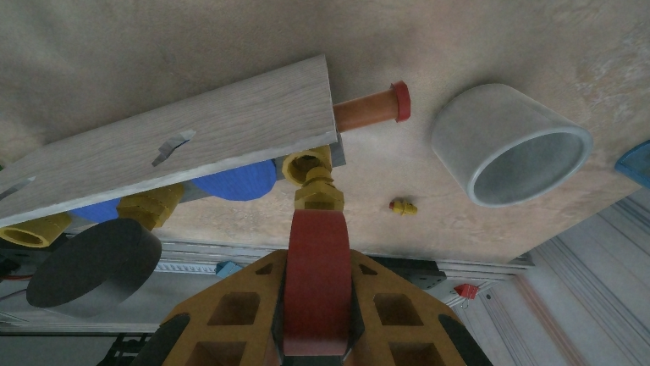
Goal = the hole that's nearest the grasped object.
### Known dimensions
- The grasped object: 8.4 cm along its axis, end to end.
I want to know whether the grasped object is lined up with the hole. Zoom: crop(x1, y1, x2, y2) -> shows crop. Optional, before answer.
crop(250, 120, 380, 250)
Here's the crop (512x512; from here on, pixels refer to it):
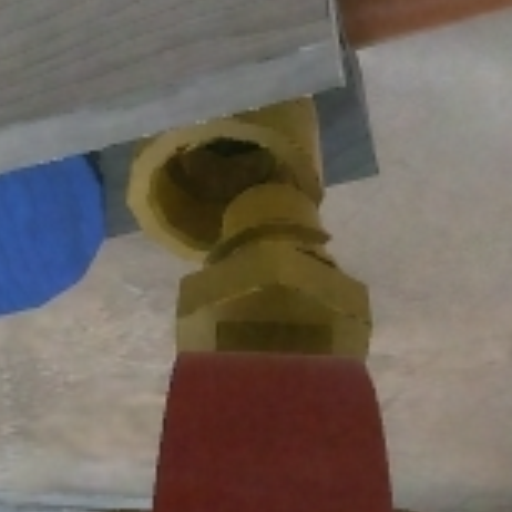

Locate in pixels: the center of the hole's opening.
(225, 199)

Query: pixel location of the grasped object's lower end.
(272, 217)

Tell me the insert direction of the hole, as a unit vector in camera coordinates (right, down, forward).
[-0.03, -0.69, 0.72]

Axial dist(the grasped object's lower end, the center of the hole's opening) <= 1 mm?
yes

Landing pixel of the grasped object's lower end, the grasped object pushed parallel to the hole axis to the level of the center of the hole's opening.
(272, 214)

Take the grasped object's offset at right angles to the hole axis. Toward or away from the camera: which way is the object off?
Away from the camera

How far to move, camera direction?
3 mm toward the camera.

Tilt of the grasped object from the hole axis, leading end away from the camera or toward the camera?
away
